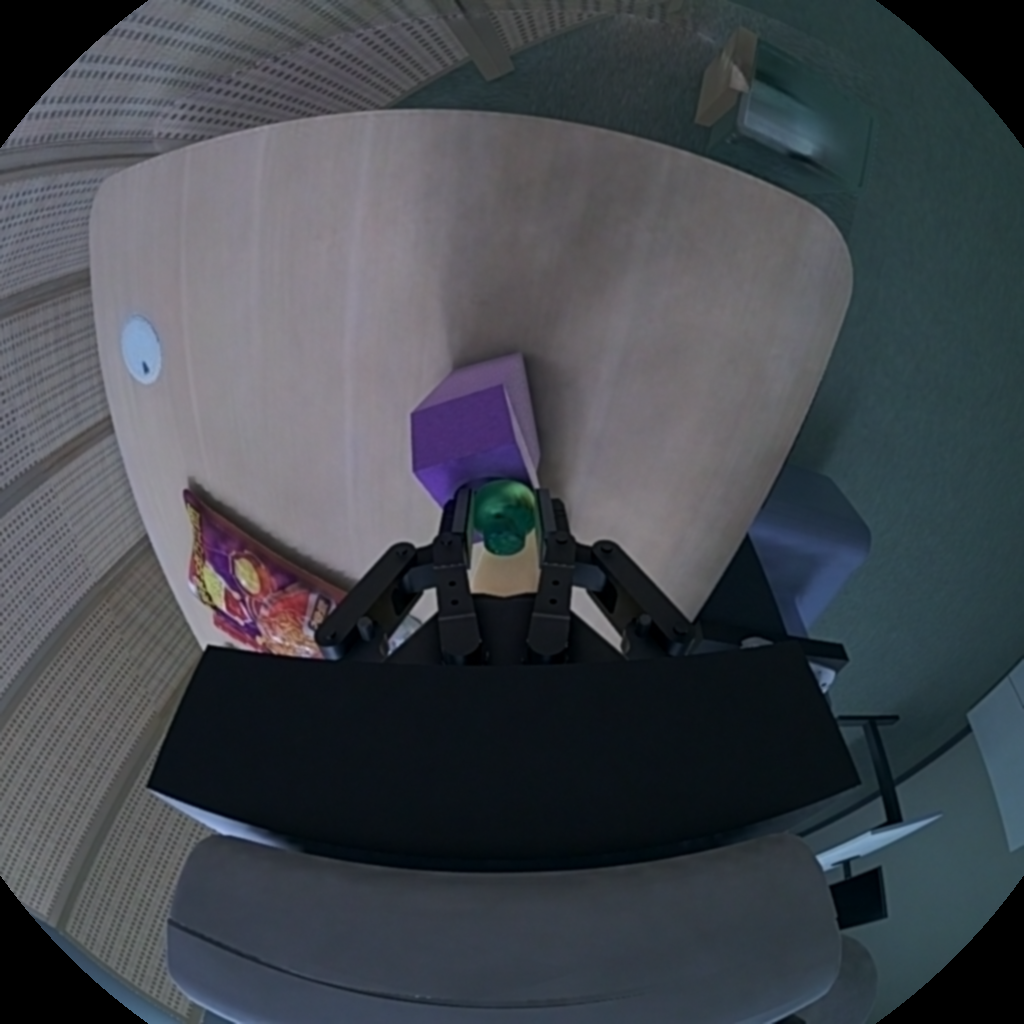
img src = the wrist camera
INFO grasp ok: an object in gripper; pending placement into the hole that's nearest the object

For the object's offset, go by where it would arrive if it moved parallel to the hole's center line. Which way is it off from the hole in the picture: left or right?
Right
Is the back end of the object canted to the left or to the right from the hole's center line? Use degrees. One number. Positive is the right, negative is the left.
-7
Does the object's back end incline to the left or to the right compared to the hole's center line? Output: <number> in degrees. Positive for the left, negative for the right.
7
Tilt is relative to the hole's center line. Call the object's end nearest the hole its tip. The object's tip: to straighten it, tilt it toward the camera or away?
Toward, by 11°.
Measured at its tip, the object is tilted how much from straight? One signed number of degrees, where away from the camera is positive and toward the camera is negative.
+11°
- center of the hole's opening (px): (485, 495)
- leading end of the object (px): (503, 500)
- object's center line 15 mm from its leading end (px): (504, 522)
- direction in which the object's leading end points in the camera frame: [-0.03, -0.76, 0.65]
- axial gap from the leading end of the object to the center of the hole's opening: 4.4 mm
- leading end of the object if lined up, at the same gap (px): (486, 502)
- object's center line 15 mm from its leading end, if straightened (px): (508, 525)
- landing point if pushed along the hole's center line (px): (502, 493)
